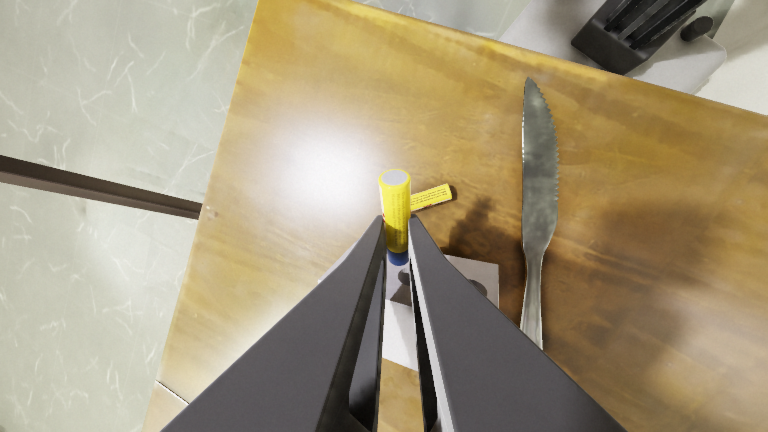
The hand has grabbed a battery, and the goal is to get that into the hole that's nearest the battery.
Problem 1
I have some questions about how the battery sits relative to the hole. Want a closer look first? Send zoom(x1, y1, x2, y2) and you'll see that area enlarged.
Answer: zoom(320, 170, 460, 310)
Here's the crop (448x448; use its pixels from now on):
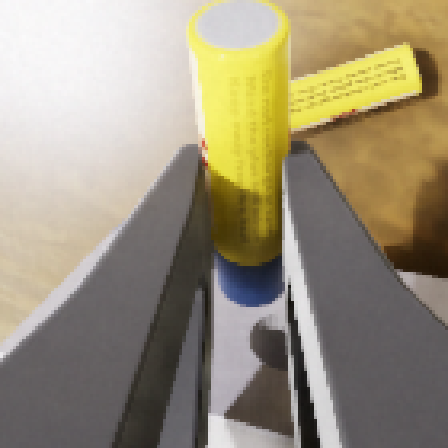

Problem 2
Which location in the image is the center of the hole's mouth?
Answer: [294, 339]

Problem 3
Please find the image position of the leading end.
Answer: [253, 281]

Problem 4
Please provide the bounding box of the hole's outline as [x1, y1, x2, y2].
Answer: [248, 310, 340, 371]

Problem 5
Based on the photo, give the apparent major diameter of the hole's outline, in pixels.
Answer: 91 px

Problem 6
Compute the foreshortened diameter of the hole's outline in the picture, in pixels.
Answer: 61 px

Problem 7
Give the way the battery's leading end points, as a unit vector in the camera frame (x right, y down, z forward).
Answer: [0.08, 0.70, 0.71]

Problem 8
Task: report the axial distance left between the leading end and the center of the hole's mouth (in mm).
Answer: 11.1 mm

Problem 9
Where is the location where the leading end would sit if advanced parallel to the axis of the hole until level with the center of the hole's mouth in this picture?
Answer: [255, 342]

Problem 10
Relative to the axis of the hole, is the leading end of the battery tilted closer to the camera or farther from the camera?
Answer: Farther

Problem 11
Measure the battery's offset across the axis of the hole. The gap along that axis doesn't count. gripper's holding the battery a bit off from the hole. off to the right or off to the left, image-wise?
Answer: to the left

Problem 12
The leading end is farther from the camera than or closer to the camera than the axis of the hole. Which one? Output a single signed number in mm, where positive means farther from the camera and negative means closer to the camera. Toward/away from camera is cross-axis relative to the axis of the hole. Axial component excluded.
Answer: -0.7
